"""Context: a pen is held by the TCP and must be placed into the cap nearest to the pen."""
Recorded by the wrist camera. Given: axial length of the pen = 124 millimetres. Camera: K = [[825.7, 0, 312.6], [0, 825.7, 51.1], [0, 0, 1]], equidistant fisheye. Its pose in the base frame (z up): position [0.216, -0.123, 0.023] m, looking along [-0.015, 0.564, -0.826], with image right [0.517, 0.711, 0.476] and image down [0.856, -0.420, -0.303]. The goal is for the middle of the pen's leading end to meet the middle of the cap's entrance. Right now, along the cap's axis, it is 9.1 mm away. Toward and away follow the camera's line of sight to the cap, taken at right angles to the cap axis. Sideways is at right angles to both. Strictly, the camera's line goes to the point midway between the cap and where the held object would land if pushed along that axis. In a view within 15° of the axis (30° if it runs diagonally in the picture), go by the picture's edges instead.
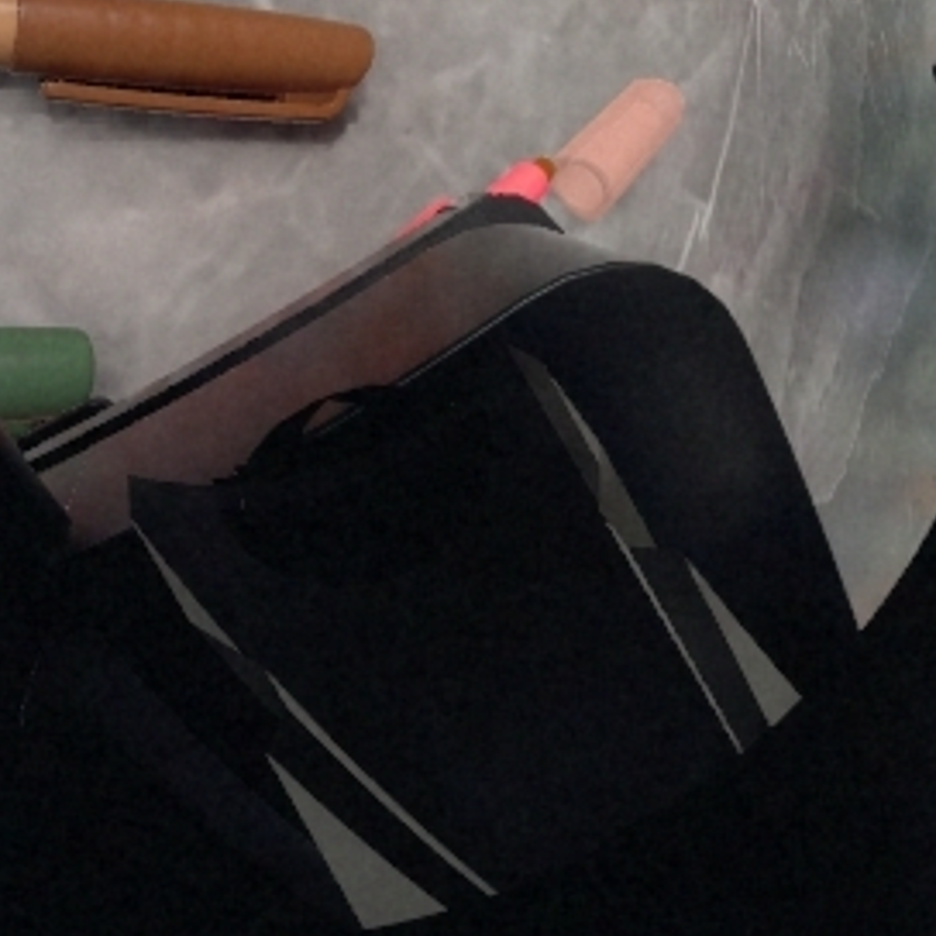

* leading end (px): (552, 161)
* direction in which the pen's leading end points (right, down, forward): [0.68, -0.39, 0.62]
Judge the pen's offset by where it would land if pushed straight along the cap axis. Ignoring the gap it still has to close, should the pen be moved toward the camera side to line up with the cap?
No
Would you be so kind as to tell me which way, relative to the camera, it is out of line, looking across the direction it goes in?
Toward the camera
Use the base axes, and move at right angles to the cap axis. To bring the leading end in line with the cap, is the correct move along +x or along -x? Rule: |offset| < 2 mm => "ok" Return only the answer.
+x
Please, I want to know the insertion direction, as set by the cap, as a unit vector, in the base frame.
[0.00, 1.00, 0.01]
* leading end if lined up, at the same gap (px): (555, 212)
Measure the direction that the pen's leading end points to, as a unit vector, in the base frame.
[0.01, 1.00, -0.07]
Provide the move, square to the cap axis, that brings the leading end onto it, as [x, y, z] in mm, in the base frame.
[10.1, 0.0, -6.2]
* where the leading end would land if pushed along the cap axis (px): (577, 137)
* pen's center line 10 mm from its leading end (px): (525, 189)
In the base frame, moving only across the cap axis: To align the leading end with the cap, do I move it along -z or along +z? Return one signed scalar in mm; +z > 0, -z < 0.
-6
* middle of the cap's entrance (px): (579, 187)
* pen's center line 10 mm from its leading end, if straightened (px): (522, 190)
